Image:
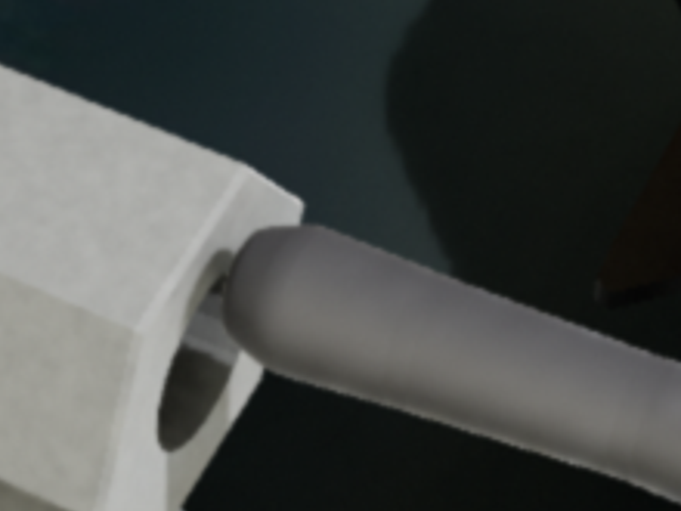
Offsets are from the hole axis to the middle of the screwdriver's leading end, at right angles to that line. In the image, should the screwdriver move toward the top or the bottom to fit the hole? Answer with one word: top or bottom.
bottom
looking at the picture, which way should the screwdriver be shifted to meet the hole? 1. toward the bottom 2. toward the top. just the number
1
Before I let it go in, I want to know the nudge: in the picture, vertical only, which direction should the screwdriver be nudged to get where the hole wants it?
Down
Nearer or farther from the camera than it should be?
nearer
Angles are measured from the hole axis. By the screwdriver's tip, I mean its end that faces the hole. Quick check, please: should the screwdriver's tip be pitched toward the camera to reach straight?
Yes
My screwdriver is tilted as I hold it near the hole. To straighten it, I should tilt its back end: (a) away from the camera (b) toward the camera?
a
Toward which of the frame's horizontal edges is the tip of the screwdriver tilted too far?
Toward the bottom edge
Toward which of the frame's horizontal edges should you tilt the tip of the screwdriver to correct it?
Toward the top edge
